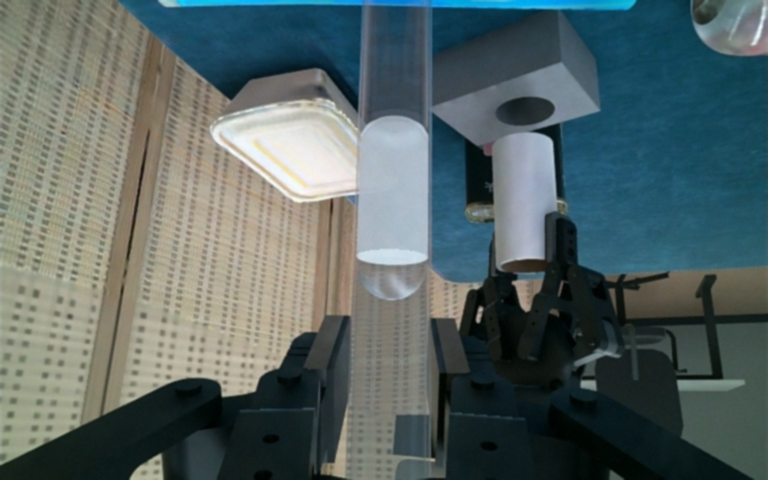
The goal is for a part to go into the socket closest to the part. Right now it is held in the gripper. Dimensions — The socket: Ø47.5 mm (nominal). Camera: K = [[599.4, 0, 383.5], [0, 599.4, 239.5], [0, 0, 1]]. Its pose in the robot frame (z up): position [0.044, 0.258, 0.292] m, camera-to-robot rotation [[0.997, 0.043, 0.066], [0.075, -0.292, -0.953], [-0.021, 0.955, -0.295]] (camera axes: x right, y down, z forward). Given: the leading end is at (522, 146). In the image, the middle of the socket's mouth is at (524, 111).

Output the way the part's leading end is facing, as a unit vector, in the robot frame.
[0.00, 0.00, -1.00]
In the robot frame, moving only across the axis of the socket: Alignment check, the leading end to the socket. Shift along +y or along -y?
-y
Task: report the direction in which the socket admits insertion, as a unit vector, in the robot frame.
[0.00, 0.00, -1.00]
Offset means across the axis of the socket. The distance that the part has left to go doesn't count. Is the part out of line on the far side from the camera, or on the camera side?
On the camera side, 9.5 mm.
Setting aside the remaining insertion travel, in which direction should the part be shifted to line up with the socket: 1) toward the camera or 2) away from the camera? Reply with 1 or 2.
2
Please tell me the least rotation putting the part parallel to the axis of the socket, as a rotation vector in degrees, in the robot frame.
[0, 0, 0]
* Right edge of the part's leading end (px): (553, 143)
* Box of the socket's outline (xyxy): [495, 96, 554, 125]
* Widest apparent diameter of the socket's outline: 60 px
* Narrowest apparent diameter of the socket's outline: 29 px
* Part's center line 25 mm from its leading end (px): (523, 176)
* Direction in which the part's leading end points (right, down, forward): [0.02, -0.95, 0.30]
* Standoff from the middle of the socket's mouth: 35.0 mm
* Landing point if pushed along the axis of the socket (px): (520, 106)
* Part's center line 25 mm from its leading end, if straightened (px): (523, 176)
